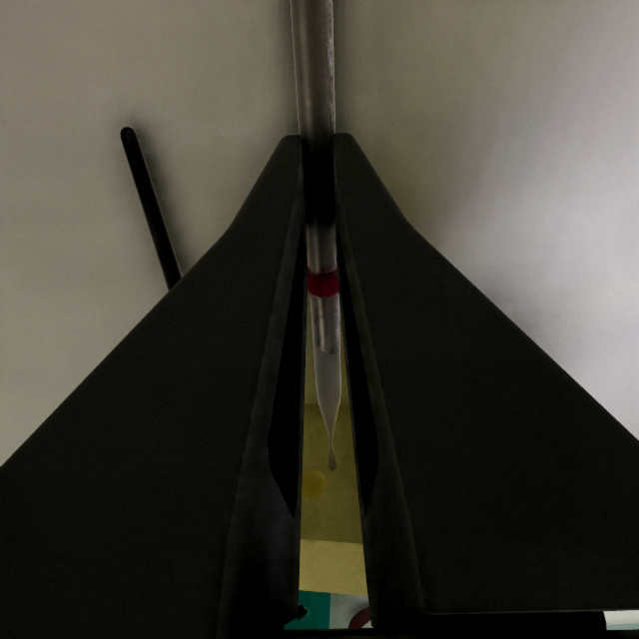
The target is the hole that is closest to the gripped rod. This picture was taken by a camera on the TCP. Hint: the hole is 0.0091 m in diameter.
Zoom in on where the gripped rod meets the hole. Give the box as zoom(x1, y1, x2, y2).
zoom(270, 390, 390, 510)
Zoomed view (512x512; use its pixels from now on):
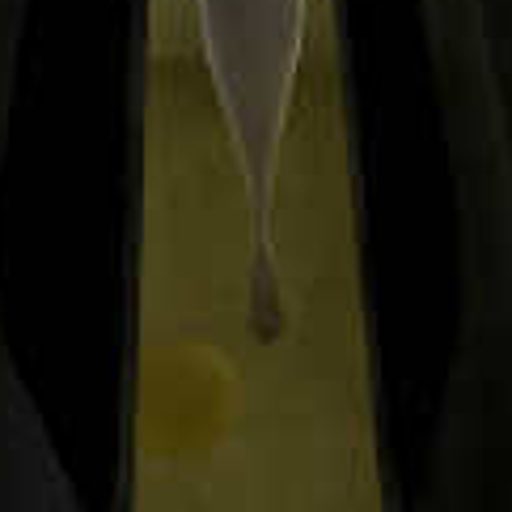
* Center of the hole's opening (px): (177, 396)
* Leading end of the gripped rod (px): (266, 342)
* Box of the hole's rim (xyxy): [113, 336, 242, 459]
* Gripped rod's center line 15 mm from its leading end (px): (260, 209)
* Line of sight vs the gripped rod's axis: 34 deg
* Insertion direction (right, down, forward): [0.03, 0.69, 0.73]
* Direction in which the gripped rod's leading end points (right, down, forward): [0.04, 0.77, 0.64]
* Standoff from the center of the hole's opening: 2.1 mm
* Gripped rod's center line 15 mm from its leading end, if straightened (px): (263, 232)
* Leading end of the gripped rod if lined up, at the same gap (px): (176, 382)
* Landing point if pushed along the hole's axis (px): (266, 356)

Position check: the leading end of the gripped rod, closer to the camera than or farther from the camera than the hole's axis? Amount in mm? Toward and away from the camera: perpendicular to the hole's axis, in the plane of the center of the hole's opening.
2.6 mm farther

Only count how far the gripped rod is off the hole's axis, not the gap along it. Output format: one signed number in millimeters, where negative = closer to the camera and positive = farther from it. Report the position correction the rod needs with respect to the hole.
-2.6

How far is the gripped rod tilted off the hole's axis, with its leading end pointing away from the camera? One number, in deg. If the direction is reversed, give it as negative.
-7
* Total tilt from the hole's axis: 7 deg
